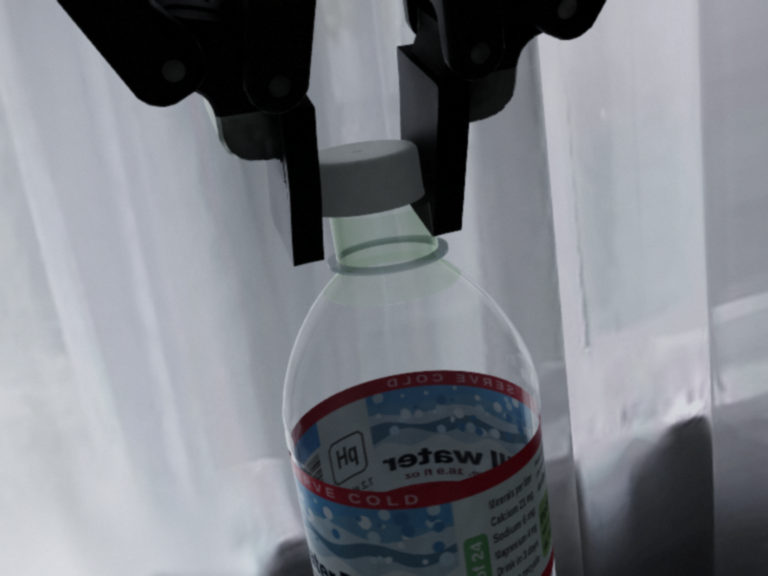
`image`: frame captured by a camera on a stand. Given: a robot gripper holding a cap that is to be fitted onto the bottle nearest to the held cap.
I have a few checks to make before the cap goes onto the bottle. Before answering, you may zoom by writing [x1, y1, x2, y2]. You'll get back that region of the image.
[280, 70, 520, 310]
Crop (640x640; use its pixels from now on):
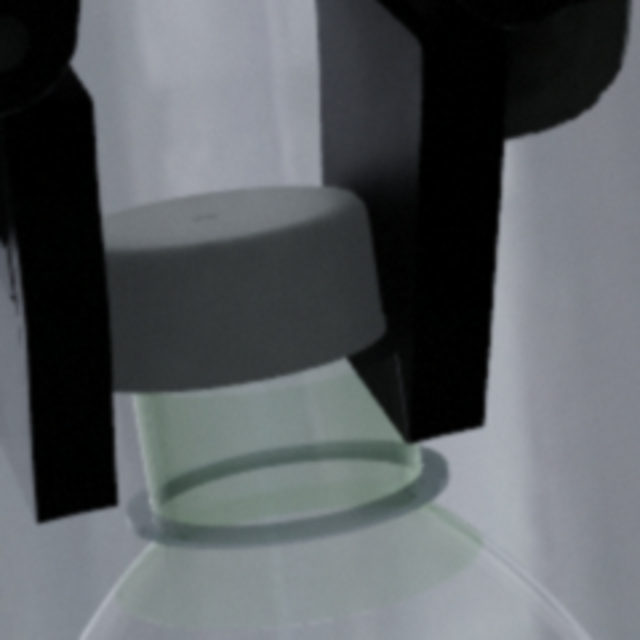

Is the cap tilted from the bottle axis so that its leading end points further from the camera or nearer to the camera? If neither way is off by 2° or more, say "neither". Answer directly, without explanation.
neither

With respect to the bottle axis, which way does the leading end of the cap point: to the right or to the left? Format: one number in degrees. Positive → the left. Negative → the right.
0

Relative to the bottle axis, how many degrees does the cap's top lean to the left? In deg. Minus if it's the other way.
0

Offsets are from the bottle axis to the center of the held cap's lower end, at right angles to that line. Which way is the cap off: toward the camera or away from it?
Toward the camera, 1 mm.

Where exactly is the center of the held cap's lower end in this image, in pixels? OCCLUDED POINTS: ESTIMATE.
(225, 347)

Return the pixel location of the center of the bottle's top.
(285, 482)

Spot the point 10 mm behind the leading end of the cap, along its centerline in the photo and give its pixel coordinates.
(207, 231)

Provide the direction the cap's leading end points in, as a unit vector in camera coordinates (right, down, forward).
[0.14, 0.94, 0.32]

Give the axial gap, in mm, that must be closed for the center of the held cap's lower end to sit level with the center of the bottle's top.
13 mm

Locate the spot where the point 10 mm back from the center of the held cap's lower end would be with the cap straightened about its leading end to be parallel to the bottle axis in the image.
(207, 230)

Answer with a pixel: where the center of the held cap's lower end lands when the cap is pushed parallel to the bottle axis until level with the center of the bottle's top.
(247, 492)
